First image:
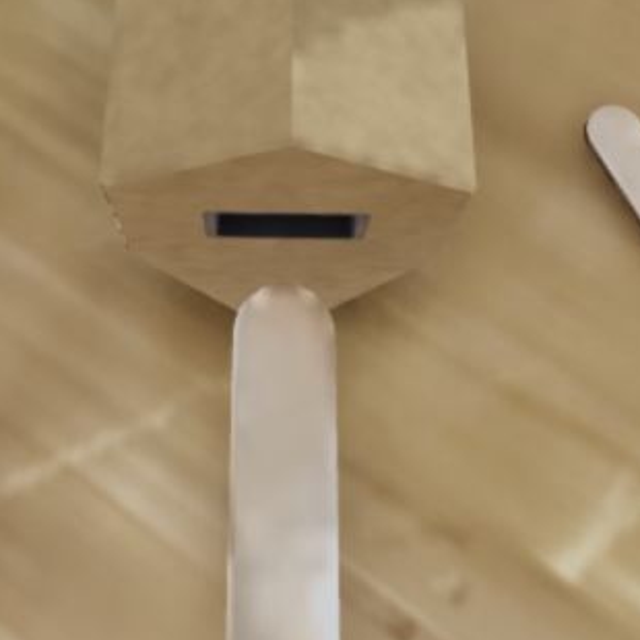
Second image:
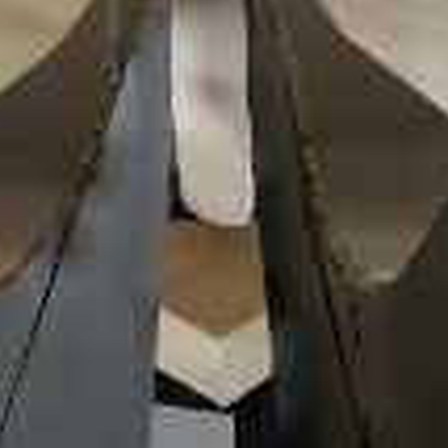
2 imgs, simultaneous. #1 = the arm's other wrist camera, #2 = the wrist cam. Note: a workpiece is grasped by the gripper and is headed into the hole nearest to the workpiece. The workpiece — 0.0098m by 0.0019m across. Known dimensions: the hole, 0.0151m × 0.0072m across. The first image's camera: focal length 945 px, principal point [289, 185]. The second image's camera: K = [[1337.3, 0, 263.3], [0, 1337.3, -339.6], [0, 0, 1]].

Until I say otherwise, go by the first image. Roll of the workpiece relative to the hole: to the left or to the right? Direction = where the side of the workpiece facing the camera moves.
right
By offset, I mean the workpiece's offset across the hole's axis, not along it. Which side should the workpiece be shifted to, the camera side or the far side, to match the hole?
The far side, 7.0 mm.
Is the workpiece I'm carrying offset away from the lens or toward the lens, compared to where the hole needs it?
It's offset toward the lens.
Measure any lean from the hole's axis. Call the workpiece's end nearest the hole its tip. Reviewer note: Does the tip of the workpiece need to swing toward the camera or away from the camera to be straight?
The tip needs to swing 3° away from the camera.
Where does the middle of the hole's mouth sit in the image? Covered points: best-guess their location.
[286, 226]
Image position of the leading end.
[285, 285]
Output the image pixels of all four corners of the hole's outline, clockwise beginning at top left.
[213, 213], [359, 215], [353, 238], [216, 236]
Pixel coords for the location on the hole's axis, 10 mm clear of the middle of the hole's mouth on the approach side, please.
[285, 318]
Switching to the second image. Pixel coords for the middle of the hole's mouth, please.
[217, 192]
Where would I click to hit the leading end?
[218, 217]
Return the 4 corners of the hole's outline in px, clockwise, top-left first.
[167, 171], [266, 167], [268, 214], [166, 218]
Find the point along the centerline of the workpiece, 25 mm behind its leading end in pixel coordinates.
[212, 131]
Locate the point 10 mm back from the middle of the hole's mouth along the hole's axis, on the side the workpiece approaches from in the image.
[215, 164]
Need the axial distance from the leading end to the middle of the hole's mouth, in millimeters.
8.5
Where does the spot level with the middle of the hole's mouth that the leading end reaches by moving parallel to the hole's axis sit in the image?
[219, 240]
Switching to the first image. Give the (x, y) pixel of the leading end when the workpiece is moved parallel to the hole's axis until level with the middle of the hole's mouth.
[286, 202]
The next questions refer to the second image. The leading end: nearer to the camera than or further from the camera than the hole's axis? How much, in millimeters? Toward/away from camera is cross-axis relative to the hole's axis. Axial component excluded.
7.0 mm nearer
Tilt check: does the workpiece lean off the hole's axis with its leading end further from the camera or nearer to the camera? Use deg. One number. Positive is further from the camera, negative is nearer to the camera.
-3
